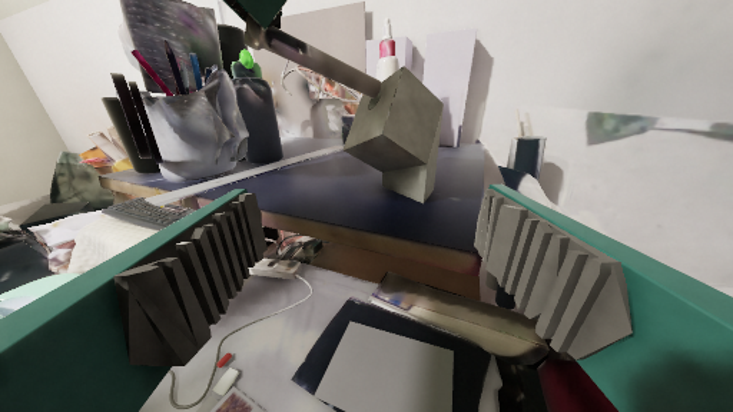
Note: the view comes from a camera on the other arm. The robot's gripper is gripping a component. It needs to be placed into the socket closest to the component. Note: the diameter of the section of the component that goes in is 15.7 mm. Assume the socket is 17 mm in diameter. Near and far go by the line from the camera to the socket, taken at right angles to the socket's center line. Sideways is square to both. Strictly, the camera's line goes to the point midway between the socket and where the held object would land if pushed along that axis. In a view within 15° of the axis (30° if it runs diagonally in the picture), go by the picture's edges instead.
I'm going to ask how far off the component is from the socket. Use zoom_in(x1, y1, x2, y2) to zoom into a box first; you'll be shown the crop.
zoom_in(290, 10, 440, 160)
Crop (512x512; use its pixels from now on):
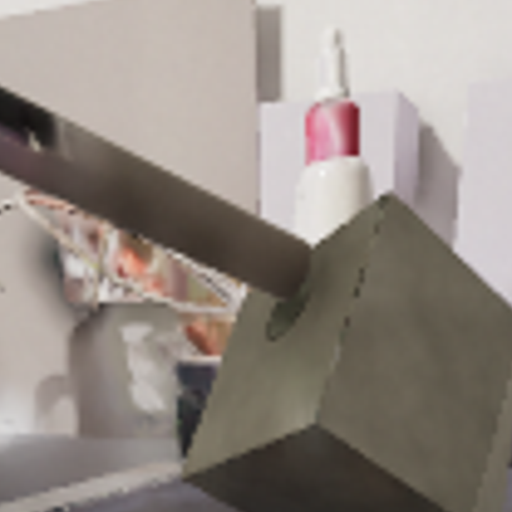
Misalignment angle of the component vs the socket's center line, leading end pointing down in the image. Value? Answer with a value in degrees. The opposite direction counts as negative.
-11
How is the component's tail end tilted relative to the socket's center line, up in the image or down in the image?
down
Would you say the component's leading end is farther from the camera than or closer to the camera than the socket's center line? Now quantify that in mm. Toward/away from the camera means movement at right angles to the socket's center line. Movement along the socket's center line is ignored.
Can't tell exactly from this view: somewhere between 7 mm closer and 9 mm farther. I'd look again from closer, or from another side.
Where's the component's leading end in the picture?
(295, 272)
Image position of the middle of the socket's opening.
(288, 308)
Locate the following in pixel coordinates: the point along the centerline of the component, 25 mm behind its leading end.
(212, 232)
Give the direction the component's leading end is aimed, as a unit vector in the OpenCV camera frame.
[0.86, 0.16, 0.48]
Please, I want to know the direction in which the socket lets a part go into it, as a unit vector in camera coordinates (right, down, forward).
[0.78, 0.34, 0.52]
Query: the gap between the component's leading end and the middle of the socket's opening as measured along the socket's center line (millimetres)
4
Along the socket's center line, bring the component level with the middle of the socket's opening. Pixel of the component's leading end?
(307, 281)
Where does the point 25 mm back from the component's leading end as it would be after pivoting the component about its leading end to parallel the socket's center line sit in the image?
(219, 211)
